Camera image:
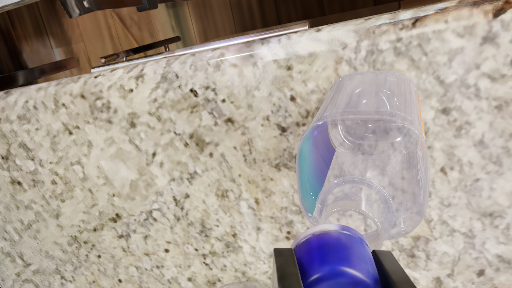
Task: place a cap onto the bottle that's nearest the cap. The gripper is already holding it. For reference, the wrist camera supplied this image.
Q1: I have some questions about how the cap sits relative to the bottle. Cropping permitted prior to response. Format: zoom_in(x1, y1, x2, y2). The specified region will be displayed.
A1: zoom_in(220, 98, 410, 288)
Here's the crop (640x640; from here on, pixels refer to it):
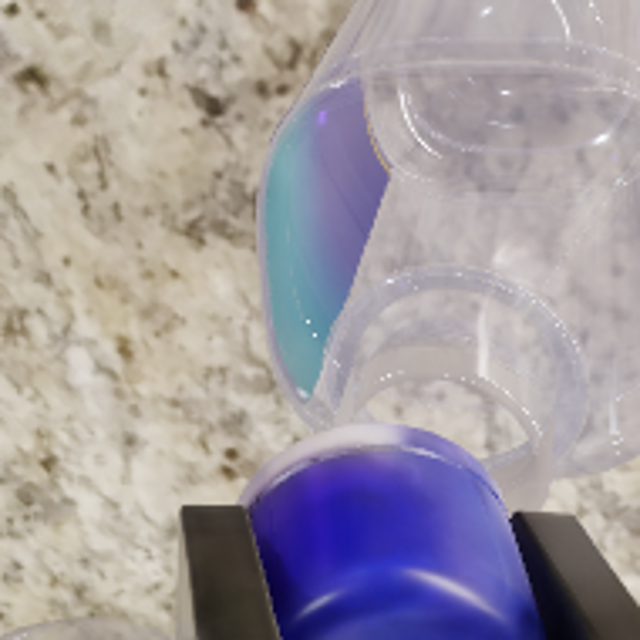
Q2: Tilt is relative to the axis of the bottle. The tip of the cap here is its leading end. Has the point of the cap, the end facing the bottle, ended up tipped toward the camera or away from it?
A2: Toward the camera
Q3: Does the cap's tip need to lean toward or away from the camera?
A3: It needs to lean away from the camera.
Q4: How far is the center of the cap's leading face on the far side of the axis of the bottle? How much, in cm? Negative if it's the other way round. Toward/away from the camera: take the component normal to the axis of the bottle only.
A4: 0.49
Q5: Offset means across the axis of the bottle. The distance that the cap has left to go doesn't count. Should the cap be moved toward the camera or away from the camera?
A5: toward the camera
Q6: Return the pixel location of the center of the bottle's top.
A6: (438,463)
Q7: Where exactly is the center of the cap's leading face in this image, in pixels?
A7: (366,533)
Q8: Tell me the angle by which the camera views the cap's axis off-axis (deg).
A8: 42
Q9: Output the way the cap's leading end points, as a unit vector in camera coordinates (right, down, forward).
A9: [0.00, -0.45, 0.89]
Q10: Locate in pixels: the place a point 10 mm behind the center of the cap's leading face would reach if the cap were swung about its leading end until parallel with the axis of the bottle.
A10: (352,587)
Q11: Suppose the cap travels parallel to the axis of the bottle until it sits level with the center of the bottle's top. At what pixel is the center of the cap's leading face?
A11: (378,485)
